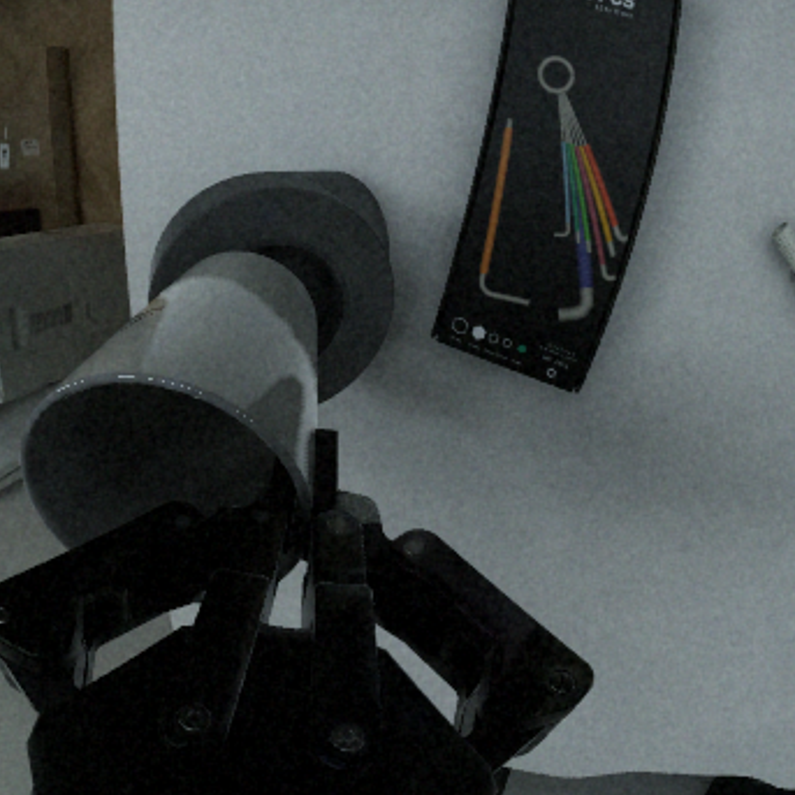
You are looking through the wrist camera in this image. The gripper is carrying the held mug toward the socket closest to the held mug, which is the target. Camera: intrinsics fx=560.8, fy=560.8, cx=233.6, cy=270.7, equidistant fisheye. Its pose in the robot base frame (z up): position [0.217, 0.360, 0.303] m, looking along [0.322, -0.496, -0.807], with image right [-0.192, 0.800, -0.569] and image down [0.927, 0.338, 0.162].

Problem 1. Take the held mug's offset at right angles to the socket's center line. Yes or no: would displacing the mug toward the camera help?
No
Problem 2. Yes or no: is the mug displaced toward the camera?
Yes
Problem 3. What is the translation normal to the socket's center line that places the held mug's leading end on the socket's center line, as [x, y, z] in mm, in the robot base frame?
[3.0, 16.3, -14.8]
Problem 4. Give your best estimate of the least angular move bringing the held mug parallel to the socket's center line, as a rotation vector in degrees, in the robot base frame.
[-18, -1, 1]
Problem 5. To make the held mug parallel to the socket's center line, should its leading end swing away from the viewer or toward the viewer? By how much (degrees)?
8° toward
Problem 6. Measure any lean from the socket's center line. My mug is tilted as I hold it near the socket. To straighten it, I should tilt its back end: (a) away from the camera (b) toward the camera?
a
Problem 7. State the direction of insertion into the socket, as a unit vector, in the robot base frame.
[0.00, -0.67, -0.74]
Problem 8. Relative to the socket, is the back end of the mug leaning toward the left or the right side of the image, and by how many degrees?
Toward the left side, 16 degrees
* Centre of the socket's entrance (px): (275, 312)
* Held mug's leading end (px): (241, 323)
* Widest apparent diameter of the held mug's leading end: 150 px
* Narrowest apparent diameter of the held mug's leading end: 134 px
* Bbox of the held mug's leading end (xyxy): [169, 250, 317, 388]
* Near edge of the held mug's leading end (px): (217, 253)
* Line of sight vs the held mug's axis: 26°
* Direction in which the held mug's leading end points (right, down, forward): [0.19, -0.32, 0.93]
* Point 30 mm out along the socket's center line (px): (287, 339)
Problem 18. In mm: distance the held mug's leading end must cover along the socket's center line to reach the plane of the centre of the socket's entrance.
Can't tell exactly from this far: roughly 3 to 33 mm. A closer look would settle it.
